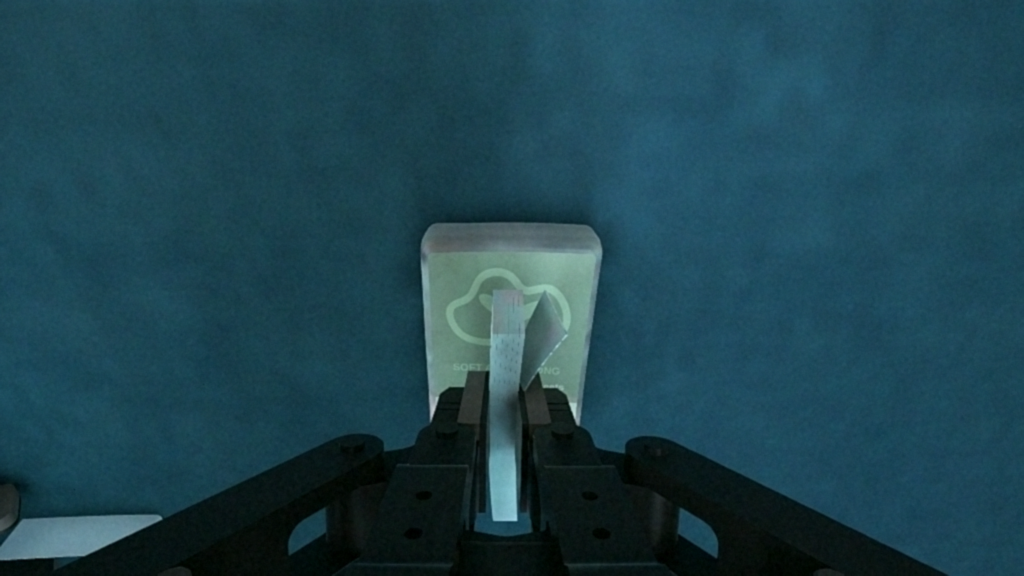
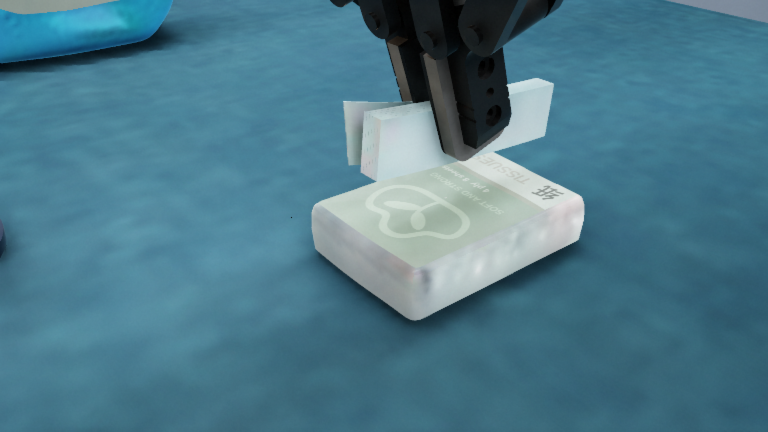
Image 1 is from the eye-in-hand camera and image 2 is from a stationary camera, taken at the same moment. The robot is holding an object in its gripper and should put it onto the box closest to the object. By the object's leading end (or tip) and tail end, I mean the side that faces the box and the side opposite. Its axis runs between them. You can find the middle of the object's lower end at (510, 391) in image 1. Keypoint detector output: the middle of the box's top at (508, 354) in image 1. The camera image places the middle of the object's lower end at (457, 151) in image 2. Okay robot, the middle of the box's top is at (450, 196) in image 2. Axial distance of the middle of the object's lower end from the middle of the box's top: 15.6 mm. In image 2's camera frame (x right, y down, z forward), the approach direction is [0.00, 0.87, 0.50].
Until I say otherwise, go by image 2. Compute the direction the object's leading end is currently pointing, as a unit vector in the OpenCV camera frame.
[-0.06, 0.89, 0.45]

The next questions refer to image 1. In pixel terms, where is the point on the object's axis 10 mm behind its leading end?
(510, 416)

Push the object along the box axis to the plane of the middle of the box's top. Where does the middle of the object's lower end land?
(509, 360)

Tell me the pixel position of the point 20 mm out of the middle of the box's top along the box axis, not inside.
(509, 395)

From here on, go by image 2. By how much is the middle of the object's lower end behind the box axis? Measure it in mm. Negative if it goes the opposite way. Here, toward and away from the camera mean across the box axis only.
2

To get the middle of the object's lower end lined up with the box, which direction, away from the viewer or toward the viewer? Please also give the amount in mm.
2 mm toward

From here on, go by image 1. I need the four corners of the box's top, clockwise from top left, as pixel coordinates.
(425, 250), (596, 253), (576, 438), (436, 437)

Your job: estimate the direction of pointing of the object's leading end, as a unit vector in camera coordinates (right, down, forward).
[-0.02, -0.56, 0.83]

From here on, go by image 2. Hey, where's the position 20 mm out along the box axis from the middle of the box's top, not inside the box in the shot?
(453, 141)

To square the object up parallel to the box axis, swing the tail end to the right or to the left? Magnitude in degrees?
3.4 degrees left

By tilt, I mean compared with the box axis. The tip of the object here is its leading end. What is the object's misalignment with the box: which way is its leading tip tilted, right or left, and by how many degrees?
Left, 3.4 degrees

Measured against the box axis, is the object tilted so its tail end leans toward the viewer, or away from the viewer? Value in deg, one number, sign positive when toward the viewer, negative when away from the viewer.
-3.5

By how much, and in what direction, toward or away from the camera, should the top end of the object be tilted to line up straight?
3.5° toward the camera

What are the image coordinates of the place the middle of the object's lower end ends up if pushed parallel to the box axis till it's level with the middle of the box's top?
(455, 194)
